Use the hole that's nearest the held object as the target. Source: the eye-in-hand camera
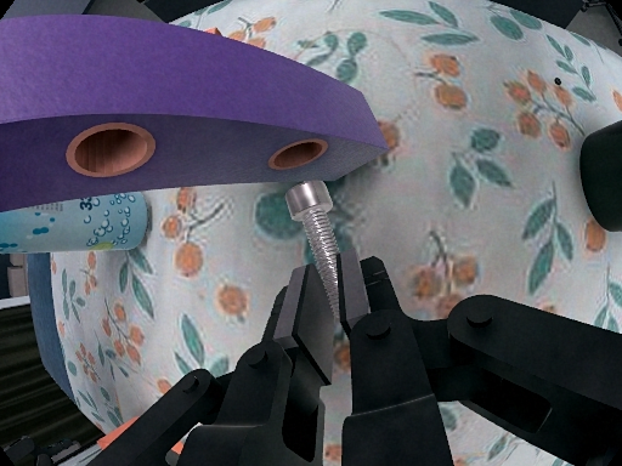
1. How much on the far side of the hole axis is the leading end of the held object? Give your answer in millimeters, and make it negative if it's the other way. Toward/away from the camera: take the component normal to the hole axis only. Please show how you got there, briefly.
Leading end at (304, 189), hole at (298, 155)
Gap along the axis ≈ 14.4 mm
Pushed straight in, it lands at (293, 157)
Its miss has a component of 0.7 px away from the camera
Scale that way ≈ 0.92 px/mm
Offset = 0.7 / 0.92 = 0.8 mm
=> 0.8
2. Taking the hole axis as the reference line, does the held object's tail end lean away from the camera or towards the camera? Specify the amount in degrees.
7 degrees towards
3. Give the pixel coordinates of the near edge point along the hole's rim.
(294, 145)
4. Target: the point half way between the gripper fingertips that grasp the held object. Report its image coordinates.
(335, 290)
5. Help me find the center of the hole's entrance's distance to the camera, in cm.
10.7 cm
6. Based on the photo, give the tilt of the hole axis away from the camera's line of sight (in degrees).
68
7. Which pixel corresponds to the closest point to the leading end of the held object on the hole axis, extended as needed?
(309, 187)
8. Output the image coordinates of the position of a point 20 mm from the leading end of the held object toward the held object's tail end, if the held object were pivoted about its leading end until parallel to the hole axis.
(321, 237)
